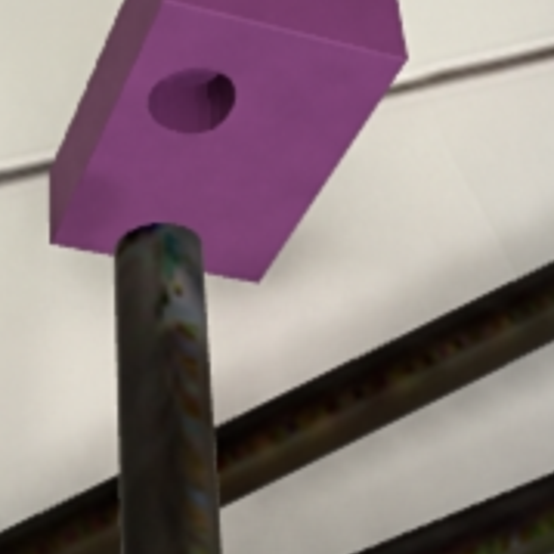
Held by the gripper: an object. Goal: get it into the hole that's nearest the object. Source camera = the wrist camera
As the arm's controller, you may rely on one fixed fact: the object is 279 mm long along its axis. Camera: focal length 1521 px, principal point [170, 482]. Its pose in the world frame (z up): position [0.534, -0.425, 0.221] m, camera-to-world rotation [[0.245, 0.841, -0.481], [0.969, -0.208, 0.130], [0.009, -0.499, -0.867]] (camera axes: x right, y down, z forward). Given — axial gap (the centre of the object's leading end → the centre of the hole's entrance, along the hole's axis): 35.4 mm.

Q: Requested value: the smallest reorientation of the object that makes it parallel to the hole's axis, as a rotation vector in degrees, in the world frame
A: [1, 3, 1]
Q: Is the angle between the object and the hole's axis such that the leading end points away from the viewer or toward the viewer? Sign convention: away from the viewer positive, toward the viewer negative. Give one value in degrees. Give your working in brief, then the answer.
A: Leading end at [159, 253]
50 mm back along its center line: [169, 462]
If it were straight, that would be at [172, 470]
The difference has a component of 8.1 px toward the viewer
At about 2.8 px/mm, that's 8.1 / 2.8 = 2.9 mm
Its back end leans asin(2.9 / 50) = 3° that way, so its leading end points away from the viewer
=> 3
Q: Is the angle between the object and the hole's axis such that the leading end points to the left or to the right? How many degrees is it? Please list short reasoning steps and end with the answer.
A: Leading end at [159, 253]
50 mm back along its center line: [169, 462]
If it were straight, that would be at [172, 470]
The difference has a component of 2.8 px to the left
At about 5.51 px/mm, that's 2.8 / 5.51 = 0.5 mm
Its back end leans asin(0.5 / 50) = 1° that way, so its leading end points to the right
=> right, 1 deg
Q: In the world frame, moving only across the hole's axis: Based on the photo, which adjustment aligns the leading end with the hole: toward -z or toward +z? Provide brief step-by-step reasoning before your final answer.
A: Move to the right ≈ 9.0 mm, along [0.19, 0.98, 0.06]
Move away from the viewer ≈ -4.5 mm, along [0.01, 0.06, -1.00]
z: 9.0 × 0.06 + -4.5 × -1.0 = 5.0 mm
=> +z
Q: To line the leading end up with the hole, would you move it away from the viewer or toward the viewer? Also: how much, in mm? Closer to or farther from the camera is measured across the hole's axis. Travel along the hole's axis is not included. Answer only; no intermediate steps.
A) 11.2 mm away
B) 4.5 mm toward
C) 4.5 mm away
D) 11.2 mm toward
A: B
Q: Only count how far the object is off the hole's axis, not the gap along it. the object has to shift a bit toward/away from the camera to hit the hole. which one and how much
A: toward, 4.5 mm
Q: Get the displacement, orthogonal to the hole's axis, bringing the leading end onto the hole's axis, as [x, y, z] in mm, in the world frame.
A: [1.7, 8.5, 5.1]
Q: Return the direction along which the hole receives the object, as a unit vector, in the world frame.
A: [-0.98, 0.20, 0.00]
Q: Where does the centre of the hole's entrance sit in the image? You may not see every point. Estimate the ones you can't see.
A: [193, 101]
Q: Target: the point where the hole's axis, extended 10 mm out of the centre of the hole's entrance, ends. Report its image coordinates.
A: [196, 137]
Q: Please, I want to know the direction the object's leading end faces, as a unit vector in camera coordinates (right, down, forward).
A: [-0.04, -0.84, 0.55]
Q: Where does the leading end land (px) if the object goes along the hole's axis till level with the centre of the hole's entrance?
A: [151, 120]
